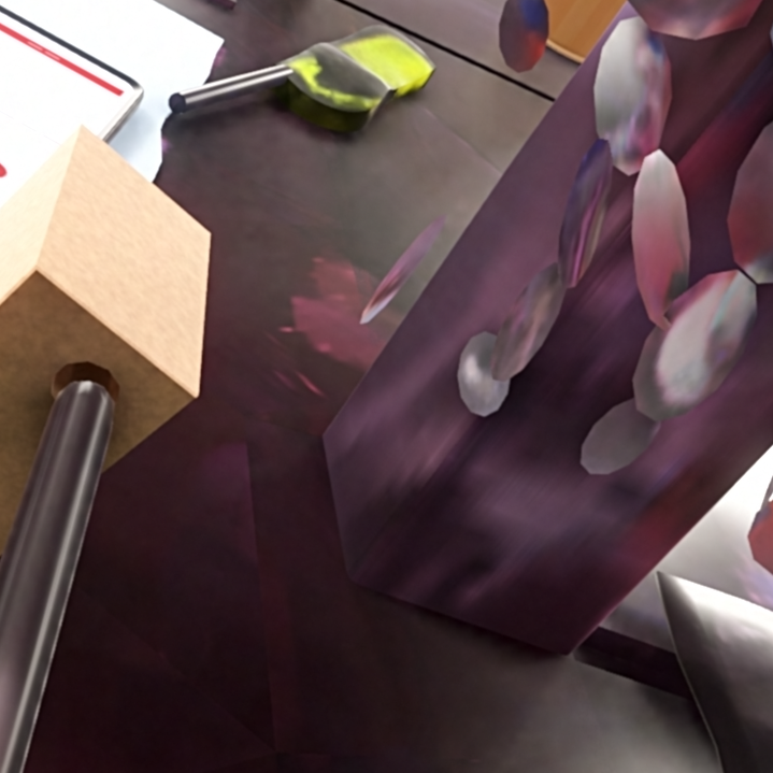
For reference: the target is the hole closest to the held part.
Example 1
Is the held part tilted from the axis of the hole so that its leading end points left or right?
right
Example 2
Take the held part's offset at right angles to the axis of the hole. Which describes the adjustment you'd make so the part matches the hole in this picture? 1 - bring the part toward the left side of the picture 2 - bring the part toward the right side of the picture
1
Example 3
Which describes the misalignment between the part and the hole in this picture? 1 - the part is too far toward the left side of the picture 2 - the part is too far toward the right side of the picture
2
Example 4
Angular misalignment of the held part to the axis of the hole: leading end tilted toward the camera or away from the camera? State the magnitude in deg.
toward, 2°
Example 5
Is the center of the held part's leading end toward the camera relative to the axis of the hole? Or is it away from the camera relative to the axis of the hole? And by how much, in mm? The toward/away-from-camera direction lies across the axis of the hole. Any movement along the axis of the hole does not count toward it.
0.0 mm
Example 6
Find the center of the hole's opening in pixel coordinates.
(85, 390)
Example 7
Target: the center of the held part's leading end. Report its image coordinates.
(87, 400)
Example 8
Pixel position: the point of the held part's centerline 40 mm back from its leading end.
(22, 616)
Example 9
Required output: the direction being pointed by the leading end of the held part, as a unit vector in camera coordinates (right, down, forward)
[0.17, -0.56, 0.81]
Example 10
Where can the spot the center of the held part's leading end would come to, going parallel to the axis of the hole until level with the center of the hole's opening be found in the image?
(89, 391)
